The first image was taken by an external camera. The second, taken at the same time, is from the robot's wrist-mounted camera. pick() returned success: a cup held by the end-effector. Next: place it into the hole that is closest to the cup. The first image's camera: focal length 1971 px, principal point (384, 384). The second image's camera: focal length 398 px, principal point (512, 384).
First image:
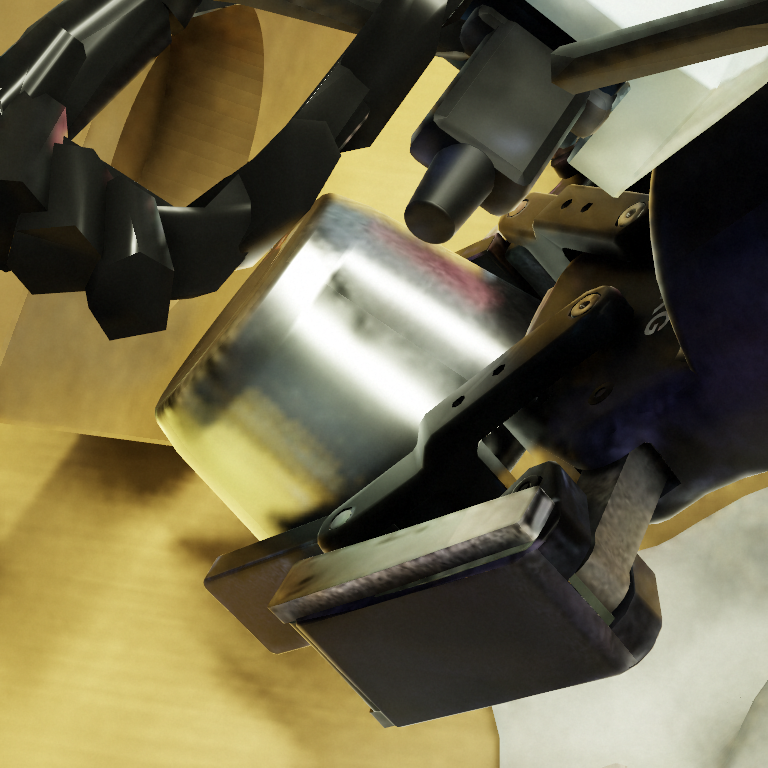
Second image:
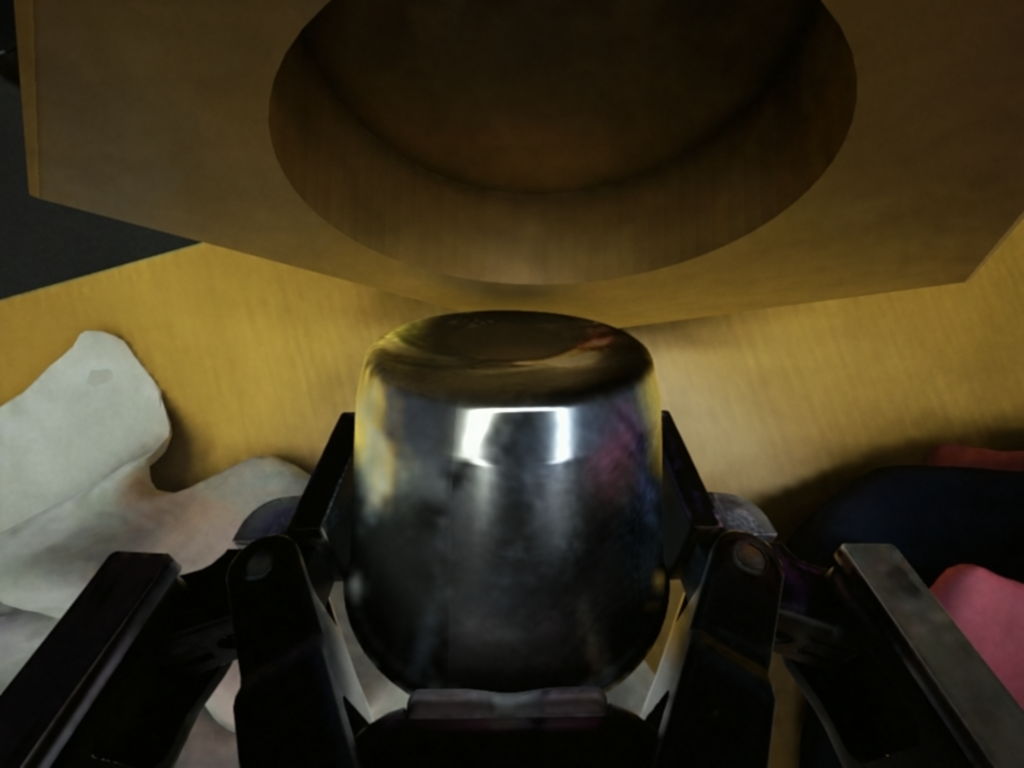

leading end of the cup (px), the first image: (238, 301)
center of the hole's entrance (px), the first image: (184, 165)
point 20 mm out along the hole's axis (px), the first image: (278, 199)
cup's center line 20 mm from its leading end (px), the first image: (317, 363)
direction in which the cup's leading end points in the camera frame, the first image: [-0.78, -0.61, -0.14]
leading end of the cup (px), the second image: (509, 339)
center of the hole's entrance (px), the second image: (544, 209)
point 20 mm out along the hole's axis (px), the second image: (543, 347)
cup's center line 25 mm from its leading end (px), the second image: (508, 443)
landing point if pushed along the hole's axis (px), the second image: (510, 271)
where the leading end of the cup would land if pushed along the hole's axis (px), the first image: (174, 277)

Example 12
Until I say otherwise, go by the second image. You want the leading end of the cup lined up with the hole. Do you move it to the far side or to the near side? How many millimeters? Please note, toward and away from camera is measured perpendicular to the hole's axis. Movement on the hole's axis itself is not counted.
25.6 mm to the near side

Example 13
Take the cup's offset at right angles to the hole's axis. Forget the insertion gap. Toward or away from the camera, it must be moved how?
Toward the camera

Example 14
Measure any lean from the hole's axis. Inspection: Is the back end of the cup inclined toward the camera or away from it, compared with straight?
The back end is inclined 28° away from the camera.

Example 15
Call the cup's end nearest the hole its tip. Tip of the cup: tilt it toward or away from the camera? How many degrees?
Away, 28°

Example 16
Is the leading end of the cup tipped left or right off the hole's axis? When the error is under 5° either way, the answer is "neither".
neither

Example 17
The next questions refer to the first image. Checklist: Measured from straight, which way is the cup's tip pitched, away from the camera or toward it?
The tip is pitched 21° toward the camera.

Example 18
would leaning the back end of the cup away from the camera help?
no

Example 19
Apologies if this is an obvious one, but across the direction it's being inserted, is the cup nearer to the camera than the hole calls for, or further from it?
further
